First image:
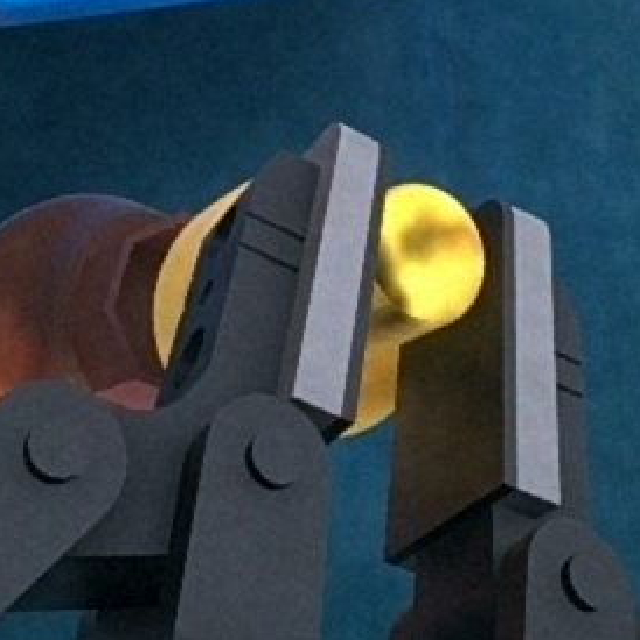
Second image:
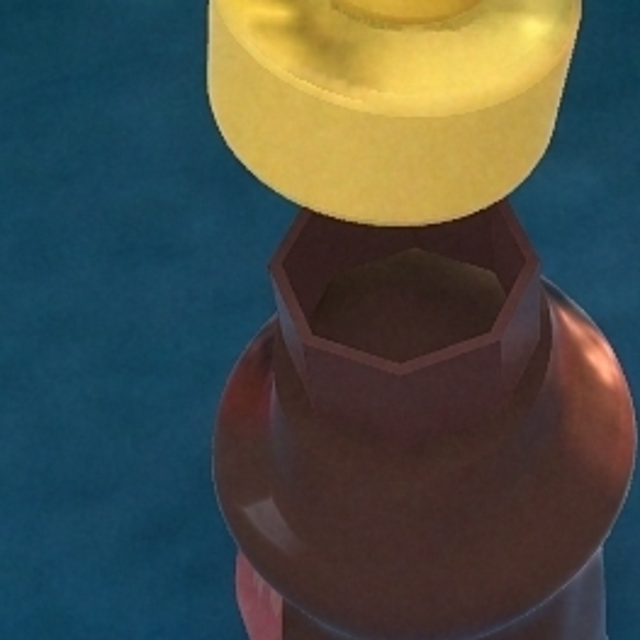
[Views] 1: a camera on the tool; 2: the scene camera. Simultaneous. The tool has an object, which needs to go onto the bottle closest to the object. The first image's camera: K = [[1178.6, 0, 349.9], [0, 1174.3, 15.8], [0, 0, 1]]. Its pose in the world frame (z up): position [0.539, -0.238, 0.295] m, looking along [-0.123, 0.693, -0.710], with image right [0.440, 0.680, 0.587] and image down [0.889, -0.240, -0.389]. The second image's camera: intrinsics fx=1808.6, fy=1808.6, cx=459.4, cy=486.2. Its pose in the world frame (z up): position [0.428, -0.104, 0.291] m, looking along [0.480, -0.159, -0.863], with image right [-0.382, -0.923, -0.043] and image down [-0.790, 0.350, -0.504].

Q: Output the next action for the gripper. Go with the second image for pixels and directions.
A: Tilt the object's tail end 10° to the left, pivoting on its leading end. Move the object 6 mm nearer to the camera. Then guide it straight on.

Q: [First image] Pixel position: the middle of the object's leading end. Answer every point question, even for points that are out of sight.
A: (269, 316)

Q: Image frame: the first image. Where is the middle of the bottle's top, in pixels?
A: (192, 306)

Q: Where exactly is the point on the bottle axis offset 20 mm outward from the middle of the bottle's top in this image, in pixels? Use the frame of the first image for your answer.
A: (260, 276)

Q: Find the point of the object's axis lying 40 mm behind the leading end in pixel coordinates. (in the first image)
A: (405, 260)

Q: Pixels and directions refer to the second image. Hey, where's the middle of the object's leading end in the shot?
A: (382, 101)

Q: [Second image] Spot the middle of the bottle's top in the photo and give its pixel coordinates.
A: (404, 260)

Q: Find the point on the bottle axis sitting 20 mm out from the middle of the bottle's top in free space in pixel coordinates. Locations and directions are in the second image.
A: (391, 139)

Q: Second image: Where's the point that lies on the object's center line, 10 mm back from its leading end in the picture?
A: (391, 28)

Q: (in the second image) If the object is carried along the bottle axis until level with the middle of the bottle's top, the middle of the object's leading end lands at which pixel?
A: (396, 220)

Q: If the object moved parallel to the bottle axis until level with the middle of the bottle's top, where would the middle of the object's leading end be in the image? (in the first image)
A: (201, 342)
